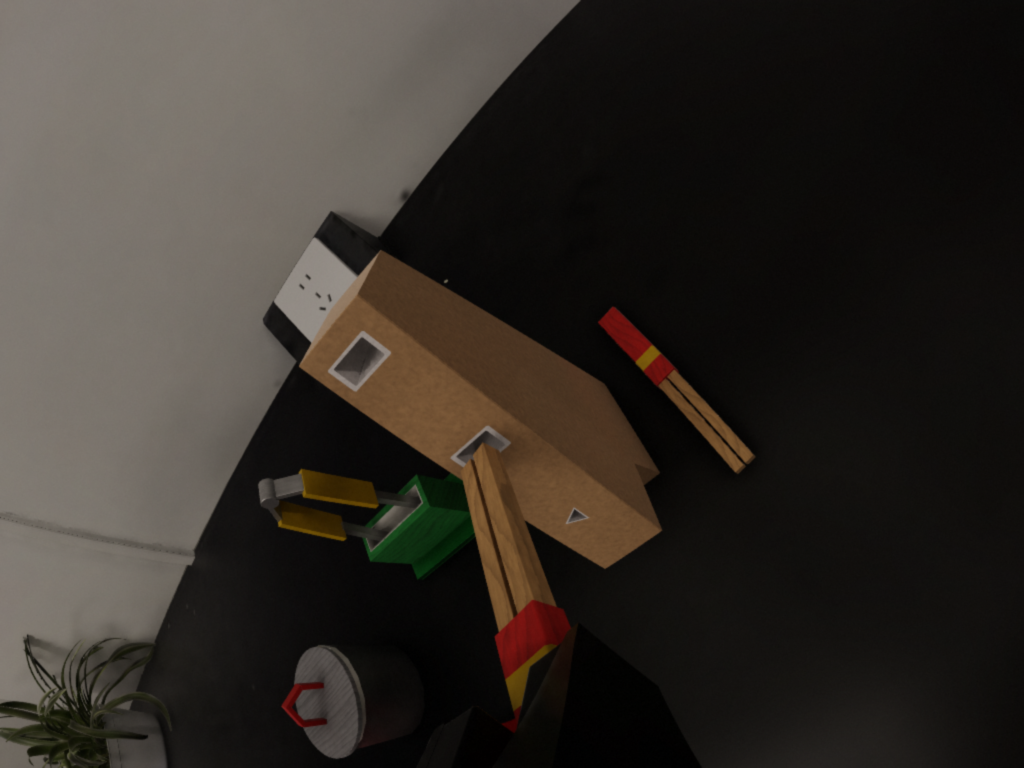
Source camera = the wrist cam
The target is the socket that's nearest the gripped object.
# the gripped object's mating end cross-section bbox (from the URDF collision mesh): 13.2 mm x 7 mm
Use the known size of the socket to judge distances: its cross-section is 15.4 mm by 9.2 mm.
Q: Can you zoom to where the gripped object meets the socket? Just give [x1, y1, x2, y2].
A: [360, 370, 610, 620]
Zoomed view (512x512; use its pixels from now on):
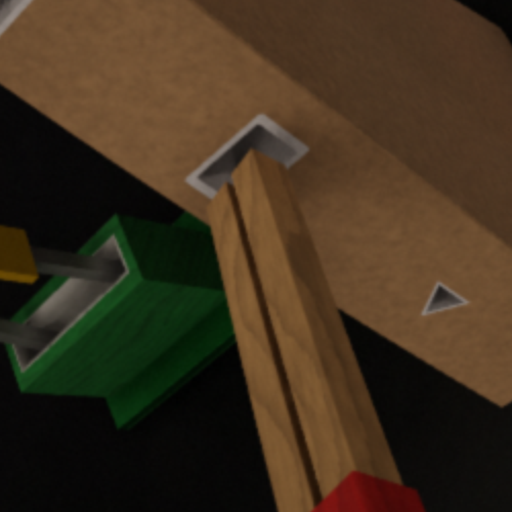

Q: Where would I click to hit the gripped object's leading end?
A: (245, 186)

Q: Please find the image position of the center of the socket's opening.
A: (246, 165)

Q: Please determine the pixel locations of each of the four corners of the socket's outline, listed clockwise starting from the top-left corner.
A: (196, 177), (258, 123), (298, 152), (235, 204)

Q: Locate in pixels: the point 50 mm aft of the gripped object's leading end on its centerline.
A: (310, 404)

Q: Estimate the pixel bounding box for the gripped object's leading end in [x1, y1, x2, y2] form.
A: [205, 146, 286, 224]

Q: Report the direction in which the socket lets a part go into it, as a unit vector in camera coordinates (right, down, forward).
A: [-0.09, -0.52, 0.85]

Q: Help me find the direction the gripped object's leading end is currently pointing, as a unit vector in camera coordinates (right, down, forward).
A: [-0.21, -0.41, 0.89]

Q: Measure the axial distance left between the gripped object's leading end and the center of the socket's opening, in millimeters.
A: 8.2 mm

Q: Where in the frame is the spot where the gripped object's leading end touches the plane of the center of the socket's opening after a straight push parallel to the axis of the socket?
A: (243, 155)

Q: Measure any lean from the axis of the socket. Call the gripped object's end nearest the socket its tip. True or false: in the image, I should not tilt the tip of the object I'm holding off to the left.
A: True

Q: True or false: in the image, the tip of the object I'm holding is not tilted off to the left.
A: False

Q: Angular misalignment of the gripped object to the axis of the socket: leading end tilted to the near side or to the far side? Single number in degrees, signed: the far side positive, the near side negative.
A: +7

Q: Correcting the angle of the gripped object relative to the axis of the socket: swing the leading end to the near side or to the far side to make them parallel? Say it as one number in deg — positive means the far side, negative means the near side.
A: -7

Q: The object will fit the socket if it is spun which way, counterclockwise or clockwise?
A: clockwise

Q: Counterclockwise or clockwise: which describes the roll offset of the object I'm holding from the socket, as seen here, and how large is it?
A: Counterclockwise, 7°.

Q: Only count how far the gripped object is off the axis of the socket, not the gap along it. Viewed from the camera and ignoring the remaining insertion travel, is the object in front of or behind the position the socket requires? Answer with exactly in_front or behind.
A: in_front

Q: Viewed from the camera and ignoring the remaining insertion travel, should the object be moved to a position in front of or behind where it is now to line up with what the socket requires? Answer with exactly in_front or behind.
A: behind
